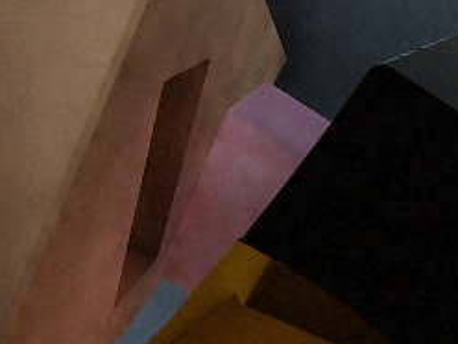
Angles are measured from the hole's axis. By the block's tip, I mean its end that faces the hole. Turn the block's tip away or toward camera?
toward
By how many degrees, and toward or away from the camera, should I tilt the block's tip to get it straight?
2 degrees, toward the camera.
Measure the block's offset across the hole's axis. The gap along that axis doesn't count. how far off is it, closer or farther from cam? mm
farther, 5.9 mm
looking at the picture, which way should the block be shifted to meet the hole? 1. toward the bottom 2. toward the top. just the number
1
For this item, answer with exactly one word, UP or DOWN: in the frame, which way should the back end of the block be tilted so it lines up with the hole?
UP
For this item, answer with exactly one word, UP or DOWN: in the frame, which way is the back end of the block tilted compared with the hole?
DOWN
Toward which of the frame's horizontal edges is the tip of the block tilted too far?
Toward the top edge
